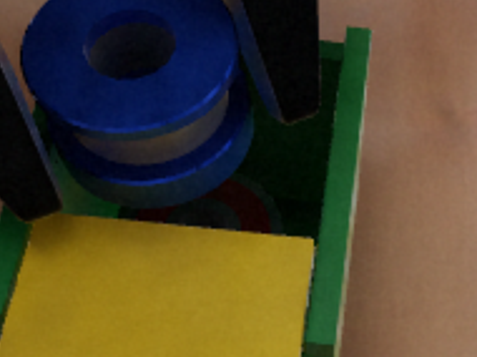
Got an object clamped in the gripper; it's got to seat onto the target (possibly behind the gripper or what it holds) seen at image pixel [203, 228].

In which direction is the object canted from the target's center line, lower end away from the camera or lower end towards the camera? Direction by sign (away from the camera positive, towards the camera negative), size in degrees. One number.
+2
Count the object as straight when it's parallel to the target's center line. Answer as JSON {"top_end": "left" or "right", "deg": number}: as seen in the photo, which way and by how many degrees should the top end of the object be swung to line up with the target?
{"top_end": "right", "deg": 5}
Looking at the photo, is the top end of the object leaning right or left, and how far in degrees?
Left, 5°
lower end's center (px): [157, 128]
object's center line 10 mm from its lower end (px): [138, 69]
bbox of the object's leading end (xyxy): [58, 53, 254, 210]
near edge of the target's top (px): [212, 296]
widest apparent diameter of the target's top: 164 px
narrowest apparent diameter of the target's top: 129 px
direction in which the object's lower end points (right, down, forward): [-0.10, 0.50, 0.86]
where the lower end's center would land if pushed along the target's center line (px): [173, 236]
